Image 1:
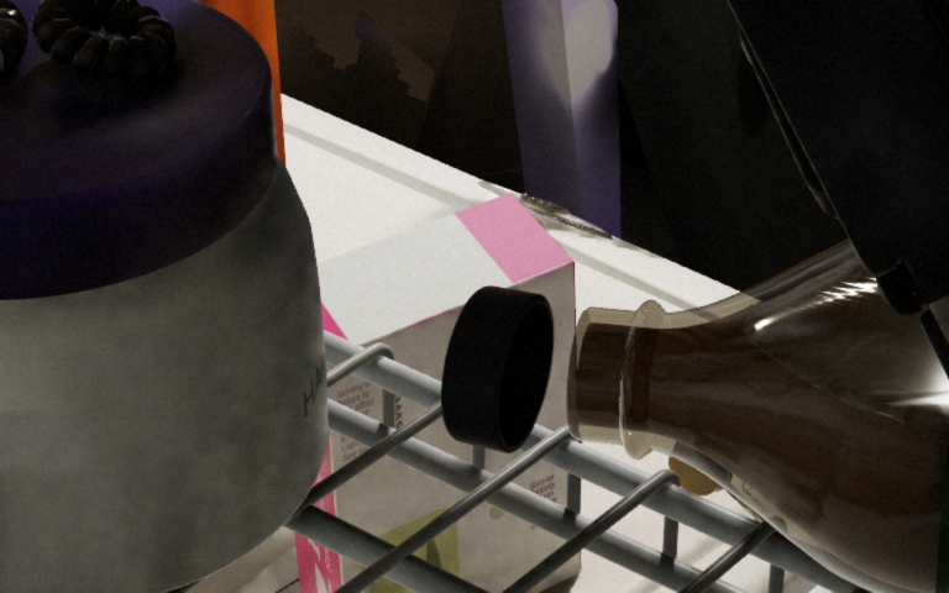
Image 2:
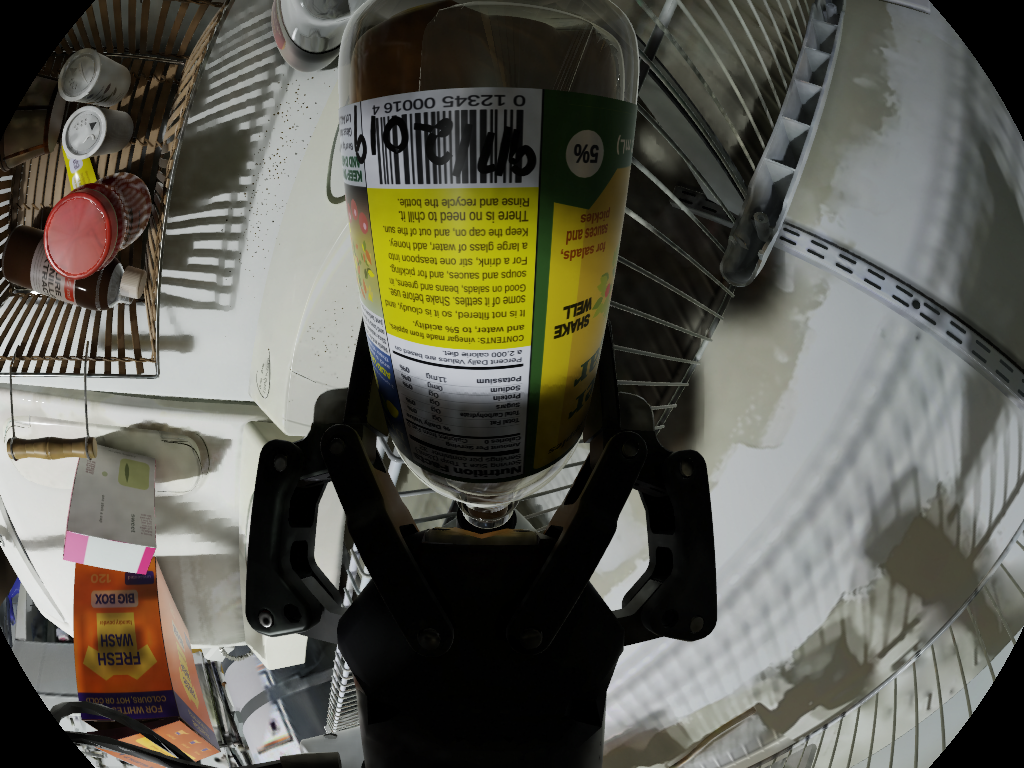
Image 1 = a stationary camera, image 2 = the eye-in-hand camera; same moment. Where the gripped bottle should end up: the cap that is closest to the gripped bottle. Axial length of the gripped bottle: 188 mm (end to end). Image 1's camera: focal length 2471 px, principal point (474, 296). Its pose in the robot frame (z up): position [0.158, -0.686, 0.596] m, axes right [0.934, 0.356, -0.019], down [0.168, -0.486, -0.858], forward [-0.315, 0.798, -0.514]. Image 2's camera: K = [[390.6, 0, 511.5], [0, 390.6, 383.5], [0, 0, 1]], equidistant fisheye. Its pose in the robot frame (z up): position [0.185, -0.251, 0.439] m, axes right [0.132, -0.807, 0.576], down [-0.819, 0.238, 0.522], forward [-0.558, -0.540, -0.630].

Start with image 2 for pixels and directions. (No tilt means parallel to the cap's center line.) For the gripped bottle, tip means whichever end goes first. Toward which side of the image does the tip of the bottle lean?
Right

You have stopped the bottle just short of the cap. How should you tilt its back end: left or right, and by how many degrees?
Right, 6°

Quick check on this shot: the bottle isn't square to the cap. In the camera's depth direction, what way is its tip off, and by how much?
Away from the camera, 7°

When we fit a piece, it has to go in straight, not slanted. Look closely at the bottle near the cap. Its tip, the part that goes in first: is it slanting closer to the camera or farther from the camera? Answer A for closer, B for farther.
B

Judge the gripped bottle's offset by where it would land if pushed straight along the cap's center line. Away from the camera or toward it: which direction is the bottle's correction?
Away from the camera.

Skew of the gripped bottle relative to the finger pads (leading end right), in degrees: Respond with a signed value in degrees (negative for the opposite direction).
2
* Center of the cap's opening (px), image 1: (525, 374)
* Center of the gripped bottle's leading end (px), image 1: (578, 372)
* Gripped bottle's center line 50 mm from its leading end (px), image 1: (852, 399)
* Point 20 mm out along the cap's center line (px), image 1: (628, 394)
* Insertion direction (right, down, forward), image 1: [-0.92, -0.18, 0.34]
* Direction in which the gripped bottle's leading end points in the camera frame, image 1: [-0.97, -0.09, 0.22]
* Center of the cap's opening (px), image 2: (487, 516)
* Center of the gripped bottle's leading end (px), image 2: (487, 507)
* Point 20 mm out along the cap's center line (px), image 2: (491, 490)
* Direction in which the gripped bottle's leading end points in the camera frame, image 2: [-0.04, 0.77, 0.63]
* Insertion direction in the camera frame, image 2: [-0.15, 0.82, 0.55]
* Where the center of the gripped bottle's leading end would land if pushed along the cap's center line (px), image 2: (485, 519)
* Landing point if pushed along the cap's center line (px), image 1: (529, 362)

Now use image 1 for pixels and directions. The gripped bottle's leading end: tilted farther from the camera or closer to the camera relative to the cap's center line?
Closer
